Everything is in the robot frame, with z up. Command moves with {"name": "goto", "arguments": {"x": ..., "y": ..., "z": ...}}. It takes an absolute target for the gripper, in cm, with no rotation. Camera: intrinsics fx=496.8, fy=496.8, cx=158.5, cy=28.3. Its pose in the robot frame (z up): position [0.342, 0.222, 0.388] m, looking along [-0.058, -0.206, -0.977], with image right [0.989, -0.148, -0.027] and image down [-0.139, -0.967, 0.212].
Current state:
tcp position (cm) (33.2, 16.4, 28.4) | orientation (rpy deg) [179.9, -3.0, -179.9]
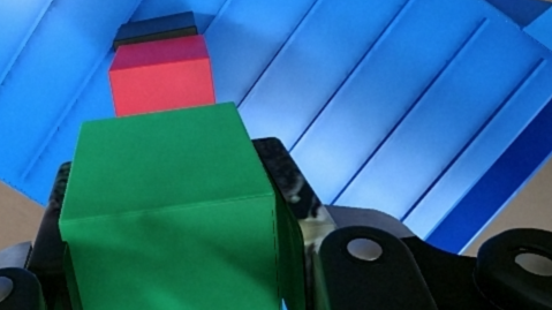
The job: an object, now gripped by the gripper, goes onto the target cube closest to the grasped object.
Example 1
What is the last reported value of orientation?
[179.9, -3.0, -179.9]
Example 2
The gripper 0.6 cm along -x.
{"name": "goto", "arguments": {"x": 32.6, "y": 16.4, "z": 28.4}}
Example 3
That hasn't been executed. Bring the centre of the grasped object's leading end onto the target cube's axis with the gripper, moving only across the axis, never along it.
{"name": "goto", "arguments": {"x": 33.0, "y": 15.9, "z": 28.4}}
